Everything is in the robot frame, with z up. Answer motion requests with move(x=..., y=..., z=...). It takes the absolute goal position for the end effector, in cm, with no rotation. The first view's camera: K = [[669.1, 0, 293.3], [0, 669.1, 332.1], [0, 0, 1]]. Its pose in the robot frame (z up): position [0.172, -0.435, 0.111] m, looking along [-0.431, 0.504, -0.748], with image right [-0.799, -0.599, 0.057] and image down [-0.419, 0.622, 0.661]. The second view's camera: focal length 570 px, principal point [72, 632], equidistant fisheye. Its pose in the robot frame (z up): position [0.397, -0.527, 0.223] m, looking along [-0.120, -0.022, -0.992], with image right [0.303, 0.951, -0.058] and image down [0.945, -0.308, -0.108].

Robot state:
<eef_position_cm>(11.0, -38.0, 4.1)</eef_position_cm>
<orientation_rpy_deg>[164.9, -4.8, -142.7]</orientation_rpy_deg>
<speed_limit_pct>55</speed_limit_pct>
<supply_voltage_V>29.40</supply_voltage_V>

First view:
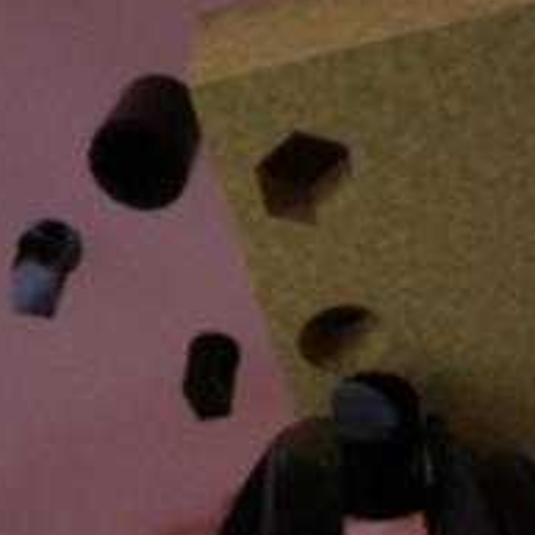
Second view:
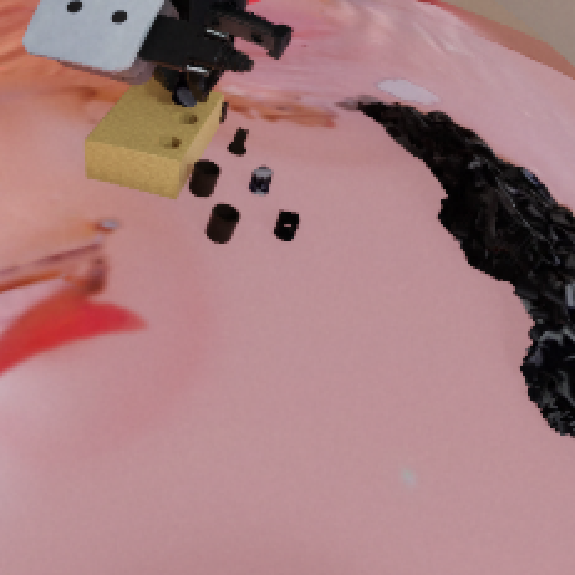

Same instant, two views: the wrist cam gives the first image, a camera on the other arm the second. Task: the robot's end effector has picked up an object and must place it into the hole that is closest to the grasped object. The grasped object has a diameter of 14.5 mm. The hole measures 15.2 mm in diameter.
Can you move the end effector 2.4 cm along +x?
move(x=13.4, y=-38.0, z=4.1)
